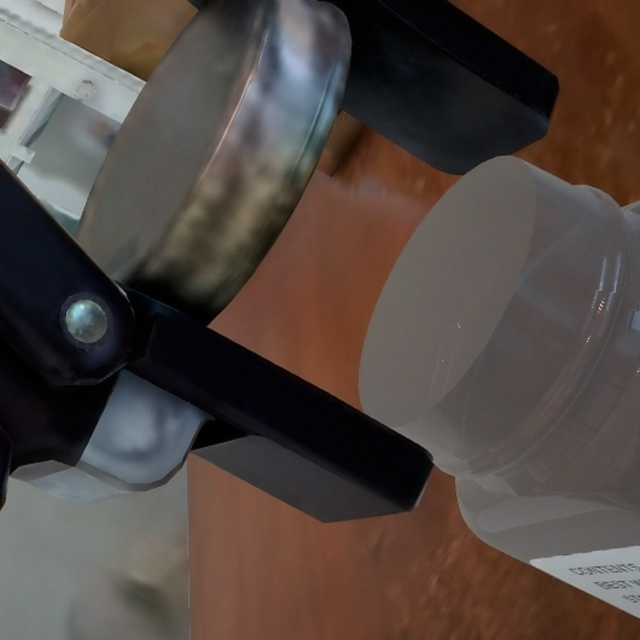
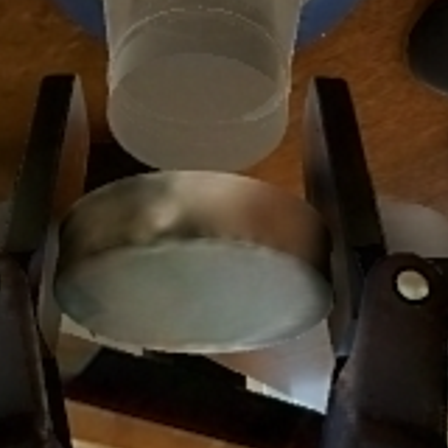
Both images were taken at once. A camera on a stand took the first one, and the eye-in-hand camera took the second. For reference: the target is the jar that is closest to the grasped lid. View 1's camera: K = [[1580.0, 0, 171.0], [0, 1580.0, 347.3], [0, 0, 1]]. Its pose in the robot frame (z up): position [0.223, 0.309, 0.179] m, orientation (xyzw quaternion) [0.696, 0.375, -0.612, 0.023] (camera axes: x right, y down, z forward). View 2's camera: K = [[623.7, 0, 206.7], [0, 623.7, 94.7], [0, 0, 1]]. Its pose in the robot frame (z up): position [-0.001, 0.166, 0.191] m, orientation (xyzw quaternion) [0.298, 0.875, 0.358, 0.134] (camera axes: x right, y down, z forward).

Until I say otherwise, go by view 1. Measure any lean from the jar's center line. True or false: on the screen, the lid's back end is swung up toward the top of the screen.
True
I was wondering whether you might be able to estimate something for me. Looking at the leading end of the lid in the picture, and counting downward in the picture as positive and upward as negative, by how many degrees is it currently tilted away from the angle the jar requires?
+2°
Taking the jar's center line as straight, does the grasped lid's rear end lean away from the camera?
no
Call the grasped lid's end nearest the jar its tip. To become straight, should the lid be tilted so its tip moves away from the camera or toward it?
It should be tilted so its tip moves toward the camera.
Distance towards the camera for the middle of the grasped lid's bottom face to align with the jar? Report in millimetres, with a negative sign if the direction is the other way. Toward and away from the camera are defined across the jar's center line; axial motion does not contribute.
0.6
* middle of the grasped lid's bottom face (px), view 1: [238, 180]
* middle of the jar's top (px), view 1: [440, 289]
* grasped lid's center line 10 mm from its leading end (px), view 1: [166, 139]
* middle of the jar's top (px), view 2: [197, 122]
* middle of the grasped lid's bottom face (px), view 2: [195, 244]
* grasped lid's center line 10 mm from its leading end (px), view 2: [192, 302]
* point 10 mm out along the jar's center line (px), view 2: [195, 160]
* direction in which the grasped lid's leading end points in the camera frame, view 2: [0.02, -0.75, 0.66]
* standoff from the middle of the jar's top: 28.4 mm
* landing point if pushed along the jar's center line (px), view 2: [200, 120]
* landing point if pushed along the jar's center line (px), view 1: [440, 286]
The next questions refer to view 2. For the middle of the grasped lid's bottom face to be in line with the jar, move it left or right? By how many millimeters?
left, 0.5 mm
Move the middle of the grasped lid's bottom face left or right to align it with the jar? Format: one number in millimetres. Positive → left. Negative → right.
0.5
